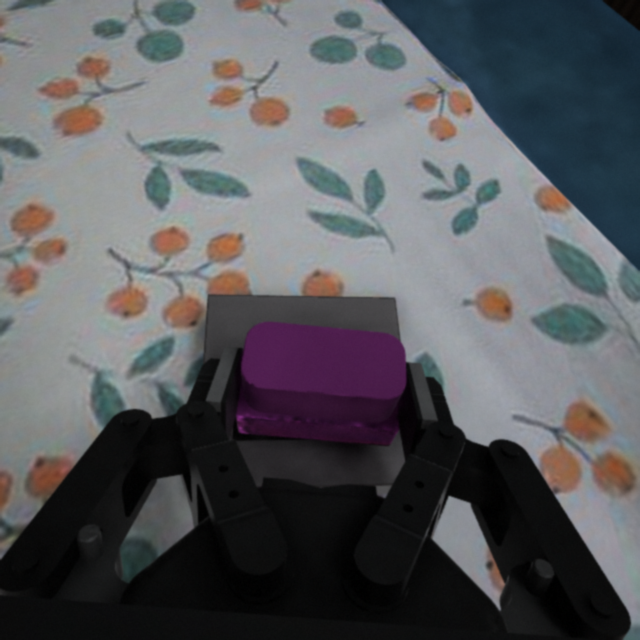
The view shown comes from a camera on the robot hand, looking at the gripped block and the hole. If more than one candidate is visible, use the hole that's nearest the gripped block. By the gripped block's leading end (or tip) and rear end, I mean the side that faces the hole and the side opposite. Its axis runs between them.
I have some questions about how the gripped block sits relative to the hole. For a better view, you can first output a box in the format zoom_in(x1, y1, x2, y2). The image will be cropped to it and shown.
zoom_in(210, 240, 510, 540)
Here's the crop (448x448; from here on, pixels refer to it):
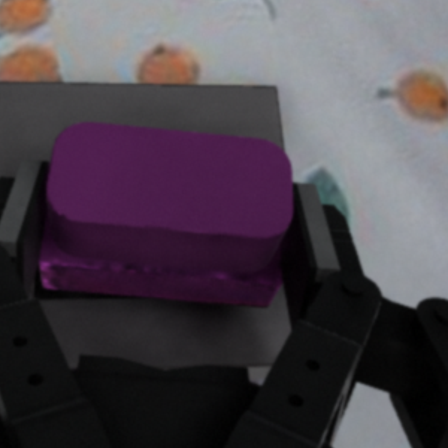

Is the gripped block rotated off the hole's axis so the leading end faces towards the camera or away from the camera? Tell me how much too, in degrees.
Towards, 5°

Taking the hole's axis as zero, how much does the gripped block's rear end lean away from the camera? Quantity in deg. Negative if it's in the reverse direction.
5

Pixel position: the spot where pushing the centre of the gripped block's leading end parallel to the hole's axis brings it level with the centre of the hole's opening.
[158, 250]

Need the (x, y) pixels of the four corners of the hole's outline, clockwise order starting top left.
[35, 185], [249, 186], [260, 296], [30, 299]

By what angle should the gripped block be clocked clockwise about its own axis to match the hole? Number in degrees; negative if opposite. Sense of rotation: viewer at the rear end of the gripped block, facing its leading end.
-7

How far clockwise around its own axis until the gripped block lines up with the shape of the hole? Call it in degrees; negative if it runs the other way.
-7

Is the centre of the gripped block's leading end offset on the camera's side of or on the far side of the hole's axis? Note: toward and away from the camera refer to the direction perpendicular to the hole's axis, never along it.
Camera's side

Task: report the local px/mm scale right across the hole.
3.4

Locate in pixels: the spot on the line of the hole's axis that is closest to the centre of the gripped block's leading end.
[147, 234]

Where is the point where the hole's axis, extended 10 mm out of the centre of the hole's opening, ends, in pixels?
[148, 229]

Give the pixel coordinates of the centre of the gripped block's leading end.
[159, 245]

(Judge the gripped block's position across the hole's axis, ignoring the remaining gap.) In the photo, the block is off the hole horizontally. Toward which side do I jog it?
The left side

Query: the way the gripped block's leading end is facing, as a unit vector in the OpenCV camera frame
[-0.08, 0.54, 0.84]

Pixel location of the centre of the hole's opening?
[145, 240]

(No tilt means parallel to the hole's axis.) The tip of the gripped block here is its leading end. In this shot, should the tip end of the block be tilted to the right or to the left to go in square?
It should be tilted to the left.

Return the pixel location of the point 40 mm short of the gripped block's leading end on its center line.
[171, 179]

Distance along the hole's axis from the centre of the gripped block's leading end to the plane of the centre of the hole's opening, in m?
0.005 m

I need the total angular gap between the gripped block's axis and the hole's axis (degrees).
6°
